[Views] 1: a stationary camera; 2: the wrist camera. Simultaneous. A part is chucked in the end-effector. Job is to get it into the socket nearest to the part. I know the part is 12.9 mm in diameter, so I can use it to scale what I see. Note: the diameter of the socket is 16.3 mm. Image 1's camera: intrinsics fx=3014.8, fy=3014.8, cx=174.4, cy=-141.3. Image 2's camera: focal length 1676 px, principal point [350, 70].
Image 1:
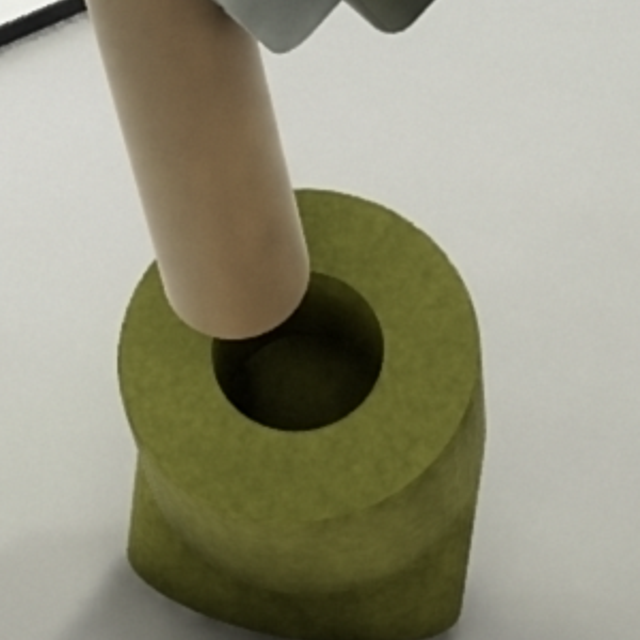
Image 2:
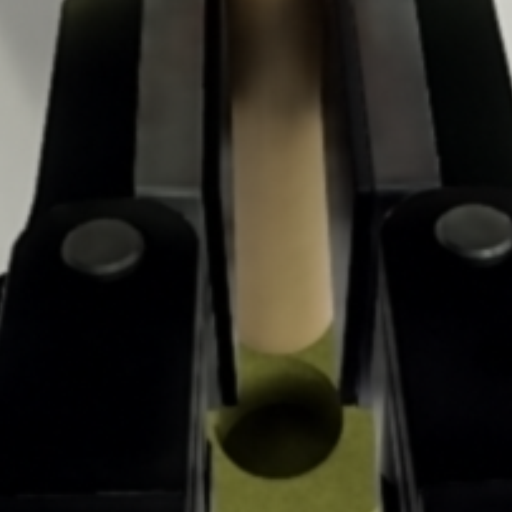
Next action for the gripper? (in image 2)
Move the part 4.2 mm closer to the camera. Then slide it straight in.
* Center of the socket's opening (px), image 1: [297, 349]
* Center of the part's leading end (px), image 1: [236, 270]
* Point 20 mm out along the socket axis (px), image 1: [279, 259]
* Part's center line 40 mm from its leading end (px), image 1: [179, 46]
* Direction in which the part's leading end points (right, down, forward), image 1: [0.13, 0.54, 0.83]
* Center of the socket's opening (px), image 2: [278, 416]
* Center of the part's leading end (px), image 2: [278, 302]
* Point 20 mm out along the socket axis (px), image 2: [274, 347]
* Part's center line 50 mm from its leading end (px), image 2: [272, 49]
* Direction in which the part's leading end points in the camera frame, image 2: [-0.03, 0.57, 0.82]
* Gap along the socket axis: 22.9 mm
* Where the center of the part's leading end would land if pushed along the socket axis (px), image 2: [282, 384]
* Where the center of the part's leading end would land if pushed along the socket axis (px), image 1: [259, 374]
